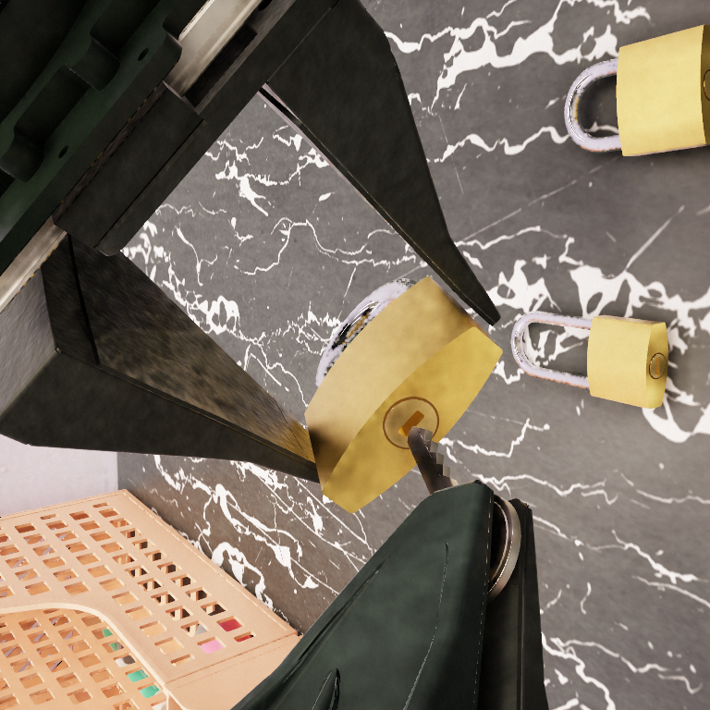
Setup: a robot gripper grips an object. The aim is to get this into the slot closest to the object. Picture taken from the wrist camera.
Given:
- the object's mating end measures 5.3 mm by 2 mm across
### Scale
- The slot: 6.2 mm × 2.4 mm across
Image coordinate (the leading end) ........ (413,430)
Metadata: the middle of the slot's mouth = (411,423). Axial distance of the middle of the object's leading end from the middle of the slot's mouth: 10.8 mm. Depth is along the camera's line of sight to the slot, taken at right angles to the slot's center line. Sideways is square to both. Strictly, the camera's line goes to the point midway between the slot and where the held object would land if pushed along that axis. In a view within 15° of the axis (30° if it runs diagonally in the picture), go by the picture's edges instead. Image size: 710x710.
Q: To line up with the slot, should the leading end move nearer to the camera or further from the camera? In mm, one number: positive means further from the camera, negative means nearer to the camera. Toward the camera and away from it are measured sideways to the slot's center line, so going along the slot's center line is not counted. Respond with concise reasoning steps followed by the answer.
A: Leading end at (413,430), slot at (411,423)
Gap along the axis ≈ 10.8 mm
Pushed straight in, it lands at (401,407)
Its miss has a component of 18.7 px nearer to the camera
Scale that way ≈ 4.35 px/mm
Offset = 18.7 / 4.35 = 4.3 mm
Answer: 4.3
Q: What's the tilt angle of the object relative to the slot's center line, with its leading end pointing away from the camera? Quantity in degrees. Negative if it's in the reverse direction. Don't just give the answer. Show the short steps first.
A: If it were straight, the object would be seen about 29° from end-on
It's seen about 40° from end-on
Its back end leans 40 - 29 = 11° further from the camera, so its leading end points nearer to the camera
Answer: -11
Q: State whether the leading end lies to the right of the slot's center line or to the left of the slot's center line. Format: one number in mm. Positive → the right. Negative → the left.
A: -0.3
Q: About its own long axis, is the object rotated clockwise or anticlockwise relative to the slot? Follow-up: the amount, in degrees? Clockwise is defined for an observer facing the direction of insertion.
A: Anticlockwise, 11°
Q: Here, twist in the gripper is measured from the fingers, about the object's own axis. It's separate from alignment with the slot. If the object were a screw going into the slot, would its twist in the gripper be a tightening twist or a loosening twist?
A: It would be a loosening twist of 13 degrees.
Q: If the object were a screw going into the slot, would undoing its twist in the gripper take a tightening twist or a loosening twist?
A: It would take a tightening twist of 13 degrees.
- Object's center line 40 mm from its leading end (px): (487,586)
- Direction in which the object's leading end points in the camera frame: [-0.22, -0.51, 0.84]
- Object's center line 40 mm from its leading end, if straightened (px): (475,549)
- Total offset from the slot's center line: 4.3 mm
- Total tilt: 11°
